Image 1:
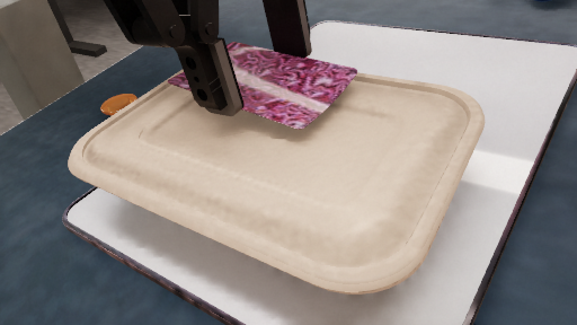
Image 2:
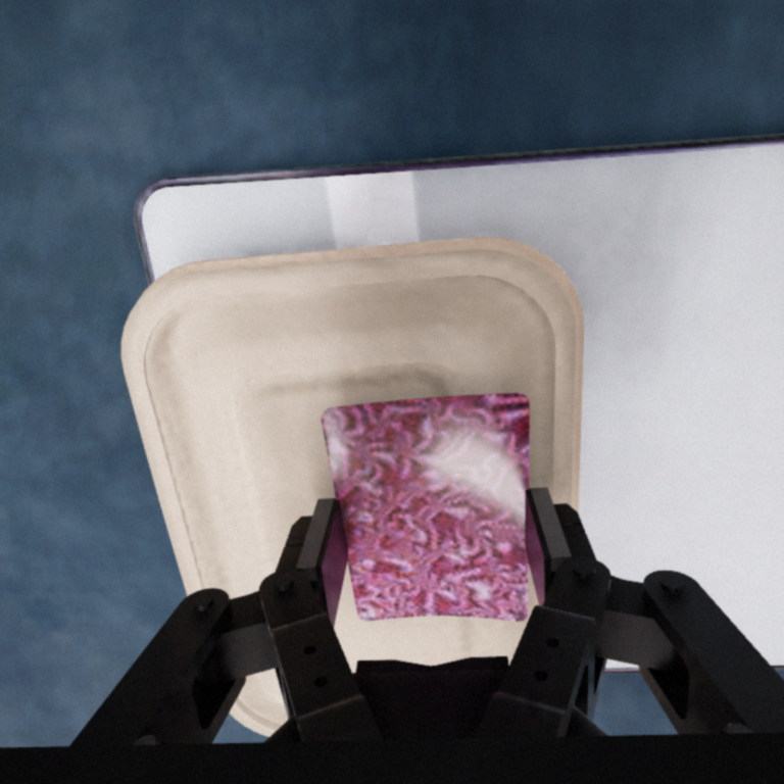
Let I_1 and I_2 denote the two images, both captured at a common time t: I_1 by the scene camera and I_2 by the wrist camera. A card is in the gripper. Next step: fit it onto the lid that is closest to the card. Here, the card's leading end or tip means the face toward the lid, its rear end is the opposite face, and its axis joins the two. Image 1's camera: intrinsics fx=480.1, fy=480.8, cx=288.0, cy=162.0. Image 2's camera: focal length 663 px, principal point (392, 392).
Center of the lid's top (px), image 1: (266, 129)
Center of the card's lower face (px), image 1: (263, 80)
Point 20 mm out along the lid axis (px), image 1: (258, 95)
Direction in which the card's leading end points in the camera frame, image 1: [0.07, 0.76, 0.64]
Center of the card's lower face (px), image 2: (438, 518)
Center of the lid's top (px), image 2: (366, 546)
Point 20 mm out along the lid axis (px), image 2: (360, 587)
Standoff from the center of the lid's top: 11.0 mm
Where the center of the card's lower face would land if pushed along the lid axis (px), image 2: (438, 497)
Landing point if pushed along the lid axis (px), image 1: (267, 98)
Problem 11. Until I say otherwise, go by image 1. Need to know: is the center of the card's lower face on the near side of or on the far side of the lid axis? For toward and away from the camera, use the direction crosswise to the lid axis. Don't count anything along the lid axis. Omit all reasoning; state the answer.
Far side
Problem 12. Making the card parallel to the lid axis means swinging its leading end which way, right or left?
Right
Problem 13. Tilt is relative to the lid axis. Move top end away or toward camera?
away
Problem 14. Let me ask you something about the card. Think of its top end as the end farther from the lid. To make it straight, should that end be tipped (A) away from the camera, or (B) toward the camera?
A
